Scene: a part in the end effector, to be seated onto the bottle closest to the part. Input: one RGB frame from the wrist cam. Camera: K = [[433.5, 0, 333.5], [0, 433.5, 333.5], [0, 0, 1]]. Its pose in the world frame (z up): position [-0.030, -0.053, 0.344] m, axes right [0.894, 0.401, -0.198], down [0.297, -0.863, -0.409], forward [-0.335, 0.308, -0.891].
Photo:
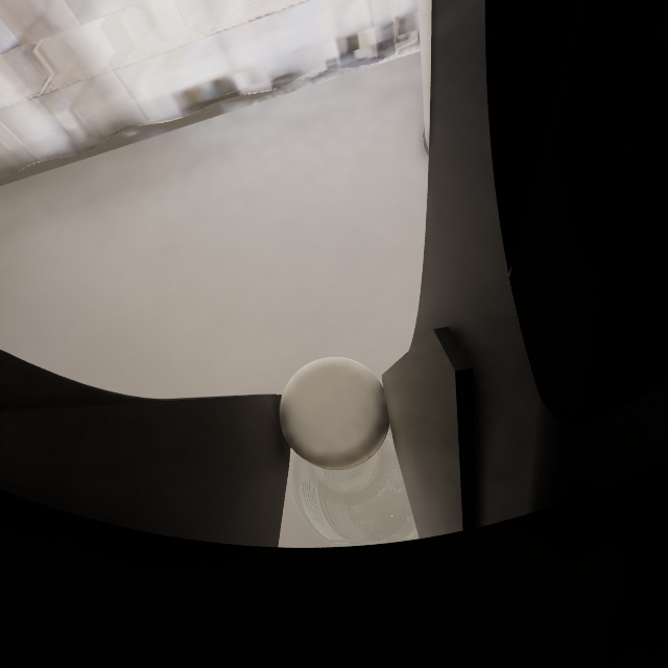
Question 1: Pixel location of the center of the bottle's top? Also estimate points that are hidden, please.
(341, 452)
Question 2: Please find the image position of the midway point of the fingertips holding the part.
(331, 399)
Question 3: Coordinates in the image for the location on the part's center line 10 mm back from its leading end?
(332, 409)
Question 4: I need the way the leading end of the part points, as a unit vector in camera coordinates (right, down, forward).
[0.13, 0.32, 0.94]
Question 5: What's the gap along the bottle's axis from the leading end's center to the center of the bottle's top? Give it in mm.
Hard to tell from nearly end-on: probably 32 to 48 mm. A look from the side would settle it.
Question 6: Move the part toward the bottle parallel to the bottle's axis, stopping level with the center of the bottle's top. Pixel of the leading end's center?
(357, 440)
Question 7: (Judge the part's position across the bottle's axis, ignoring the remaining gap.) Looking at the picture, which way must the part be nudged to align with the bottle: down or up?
Down
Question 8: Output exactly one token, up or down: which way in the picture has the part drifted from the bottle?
up
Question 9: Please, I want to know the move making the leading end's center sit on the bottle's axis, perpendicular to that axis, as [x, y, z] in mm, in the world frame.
[-3.3, -5.9, 0.0]
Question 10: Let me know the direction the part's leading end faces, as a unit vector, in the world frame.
[-0.10, 0.06, -0.99]
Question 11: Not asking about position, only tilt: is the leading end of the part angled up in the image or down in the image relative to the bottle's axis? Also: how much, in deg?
up, 6 degrees
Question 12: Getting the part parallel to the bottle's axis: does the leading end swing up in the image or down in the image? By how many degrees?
down, 6 degrees
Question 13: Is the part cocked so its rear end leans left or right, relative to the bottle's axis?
right
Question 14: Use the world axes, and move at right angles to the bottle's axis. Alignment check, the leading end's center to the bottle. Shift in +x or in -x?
-x
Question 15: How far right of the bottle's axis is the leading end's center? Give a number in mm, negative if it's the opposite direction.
5
